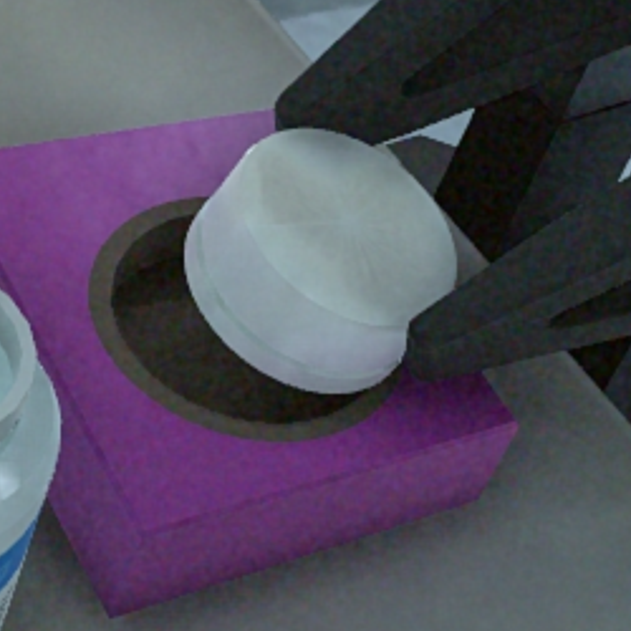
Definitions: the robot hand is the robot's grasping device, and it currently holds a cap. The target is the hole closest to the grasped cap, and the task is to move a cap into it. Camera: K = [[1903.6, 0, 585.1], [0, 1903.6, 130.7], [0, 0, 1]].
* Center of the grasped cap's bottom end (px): (299, 287)
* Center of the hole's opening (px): (251, 312)
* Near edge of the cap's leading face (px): (264, 373)
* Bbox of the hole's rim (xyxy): [111, 211, 385, 422]
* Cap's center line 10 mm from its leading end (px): (343, 234)
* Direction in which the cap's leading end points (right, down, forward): [-0.55, 0.62, 0.56]
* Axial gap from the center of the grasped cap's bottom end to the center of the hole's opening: 3 mm
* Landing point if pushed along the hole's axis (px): (292, 305)
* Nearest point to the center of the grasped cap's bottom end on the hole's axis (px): (258, 295)
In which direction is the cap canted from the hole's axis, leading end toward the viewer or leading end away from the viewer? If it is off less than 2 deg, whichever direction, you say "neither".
neither
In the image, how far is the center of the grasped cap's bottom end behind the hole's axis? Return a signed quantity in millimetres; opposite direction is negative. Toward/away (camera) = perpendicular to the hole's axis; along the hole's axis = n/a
3
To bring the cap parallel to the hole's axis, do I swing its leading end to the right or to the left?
Right
